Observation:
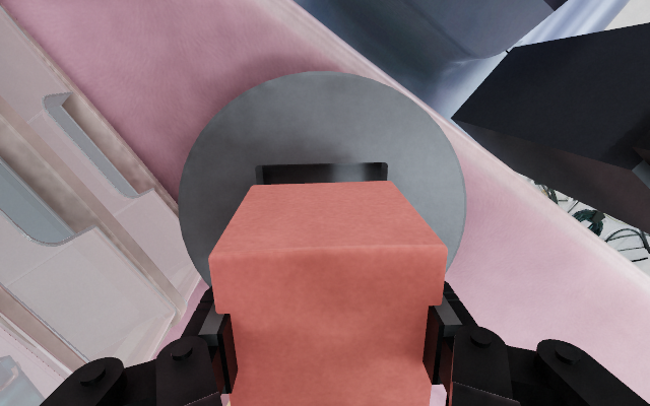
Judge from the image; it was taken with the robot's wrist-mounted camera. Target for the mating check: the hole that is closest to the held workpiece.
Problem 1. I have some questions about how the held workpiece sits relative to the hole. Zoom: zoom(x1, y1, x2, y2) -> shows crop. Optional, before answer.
zoom(130, 60, 440, 370)
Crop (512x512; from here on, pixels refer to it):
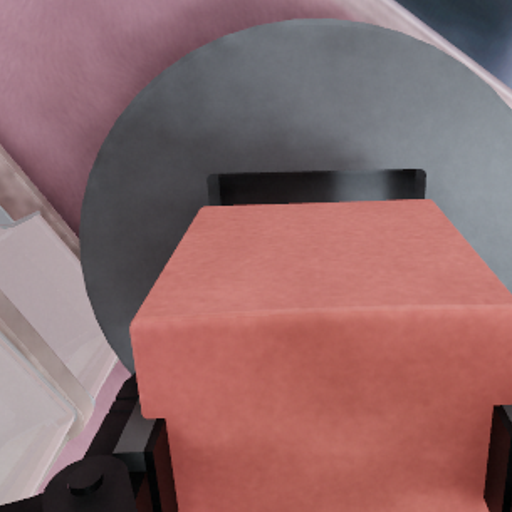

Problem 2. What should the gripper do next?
It's lined up and straight, so guide it straight in.

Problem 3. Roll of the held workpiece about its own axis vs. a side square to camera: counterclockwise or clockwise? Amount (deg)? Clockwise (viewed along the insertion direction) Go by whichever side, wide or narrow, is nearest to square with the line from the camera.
2° clockwise
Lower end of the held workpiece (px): (319, 307)
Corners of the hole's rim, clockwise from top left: (205, 173), (426, 168), (417, 359), (224, 363)
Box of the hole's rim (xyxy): [205, 168, 426, 363]
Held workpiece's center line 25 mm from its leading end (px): (322, 350)
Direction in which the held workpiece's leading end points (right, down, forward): [-0.04, -0.34, 0.94]
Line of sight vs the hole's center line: 25°
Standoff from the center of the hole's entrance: 27 mm
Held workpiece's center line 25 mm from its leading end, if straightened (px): (319, 351)
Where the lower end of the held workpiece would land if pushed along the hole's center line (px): (319, 272)
